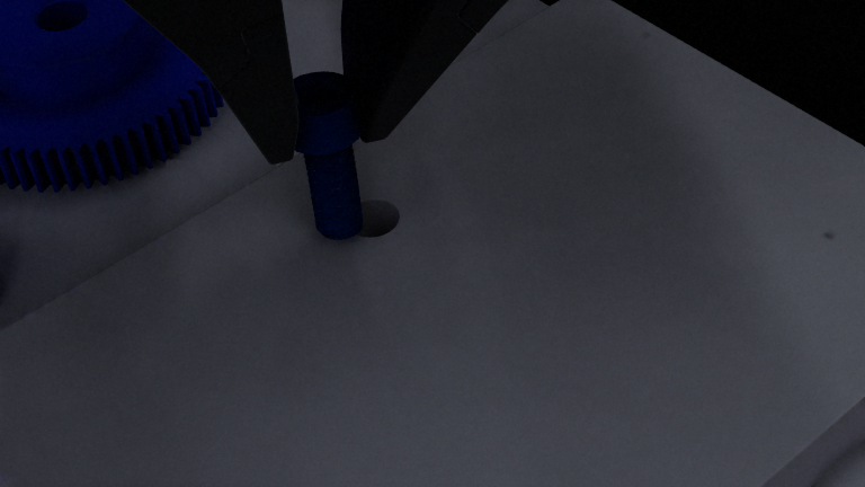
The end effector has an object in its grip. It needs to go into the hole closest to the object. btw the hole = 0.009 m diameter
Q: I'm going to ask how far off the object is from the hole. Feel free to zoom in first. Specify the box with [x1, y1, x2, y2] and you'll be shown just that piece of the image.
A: [210, 60, 430, 280]
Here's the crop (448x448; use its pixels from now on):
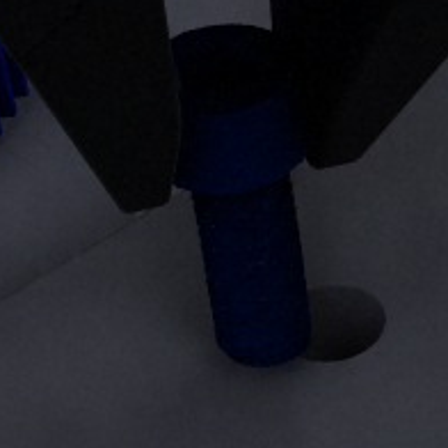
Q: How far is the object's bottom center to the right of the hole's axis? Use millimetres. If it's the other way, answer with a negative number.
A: -6
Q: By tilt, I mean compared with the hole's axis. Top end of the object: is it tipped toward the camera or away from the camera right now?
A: away
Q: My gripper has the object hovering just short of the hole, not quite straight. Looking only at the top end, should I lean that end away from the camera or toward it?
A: Toward the camera.
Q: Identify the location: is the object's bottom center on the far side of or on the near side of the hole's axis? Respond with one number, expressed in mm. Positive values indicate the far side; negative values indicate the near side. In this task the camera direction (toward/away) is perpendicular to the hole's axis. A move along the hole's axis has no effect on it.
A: -2
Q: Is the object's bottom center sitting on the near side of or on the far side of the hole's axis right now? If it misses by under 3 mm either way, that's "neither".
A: neither
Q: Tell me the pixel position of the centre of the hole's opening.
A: (330, 321)
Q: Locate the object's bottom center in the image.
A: (264, 337)
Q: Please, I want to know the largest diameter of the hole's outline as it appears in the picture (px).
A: 106
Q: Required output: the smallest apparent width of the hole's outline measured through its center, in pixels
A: 74
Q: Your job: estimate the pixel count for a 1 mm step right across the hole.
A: 11.6
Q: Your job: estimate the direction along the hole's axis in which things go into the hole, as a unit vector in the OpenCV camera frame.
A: [0.07, 0.70, 0.71]
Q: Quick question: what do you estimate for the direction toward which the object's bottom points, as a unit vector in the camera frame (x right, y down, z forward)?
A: [0.08, 0.75, 0.66]
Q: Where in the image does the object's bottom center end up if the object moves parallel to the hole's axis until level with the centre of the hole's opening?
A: (266, 349)
